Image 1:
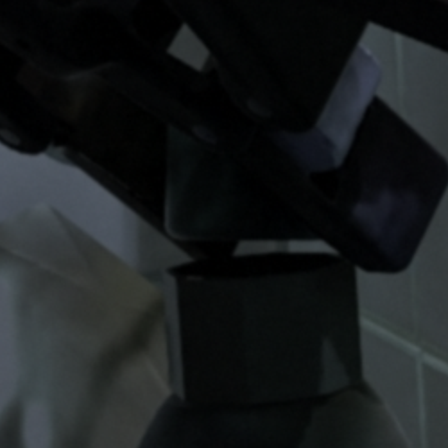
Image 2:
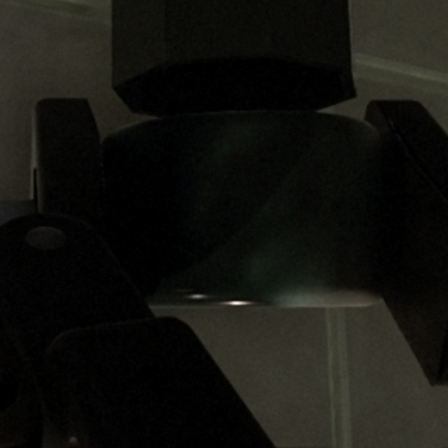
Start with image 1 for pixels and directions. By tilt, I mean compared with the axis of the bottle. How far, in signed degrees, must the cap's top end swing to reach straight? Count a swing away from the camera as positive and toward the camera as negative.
-6°

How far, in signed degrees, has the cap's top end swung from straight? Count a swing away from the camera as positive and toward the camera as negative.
+6°

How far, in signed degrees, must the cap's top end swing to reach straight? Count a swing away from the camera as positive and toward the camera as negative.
-6°

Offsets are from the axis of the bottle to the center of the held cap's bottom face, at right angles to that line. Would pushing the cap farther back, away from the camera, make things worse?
Yes

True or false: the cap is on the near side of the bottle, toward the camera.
False

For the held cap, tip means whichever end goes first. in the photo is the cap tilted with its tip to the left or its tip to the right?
left

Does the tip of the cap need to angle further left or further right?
Further right

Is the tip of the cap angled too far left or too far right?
Too far left

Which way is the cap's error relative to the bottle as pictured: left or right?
Right
